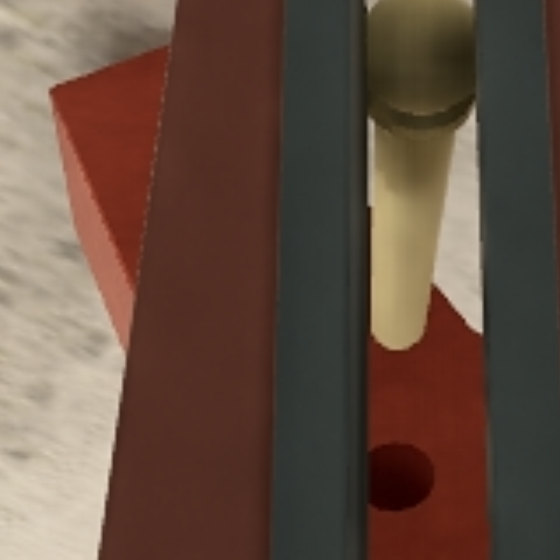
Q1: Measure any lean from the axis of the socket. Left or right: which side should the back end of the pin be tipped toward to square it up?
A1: Left
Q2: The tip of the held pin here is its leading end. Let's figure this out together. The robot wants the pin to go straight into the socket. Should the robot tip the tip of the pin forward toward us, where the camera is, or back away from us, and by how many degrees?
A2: Forward toward us, 4.5 degrees.
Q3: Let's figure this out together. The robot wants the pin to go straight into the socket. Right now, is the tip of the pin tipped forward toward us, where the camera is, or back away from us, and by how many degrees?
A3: Back away from us, 4.5 degrees.
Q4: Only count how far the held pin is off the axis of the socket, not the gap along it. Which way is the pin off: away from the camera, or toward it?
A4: away
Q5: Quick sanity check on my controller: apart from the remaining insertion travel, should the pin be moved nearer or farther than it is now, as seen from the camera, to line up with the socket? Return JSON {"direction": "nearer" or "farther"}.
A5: {"direction": "nearer"}
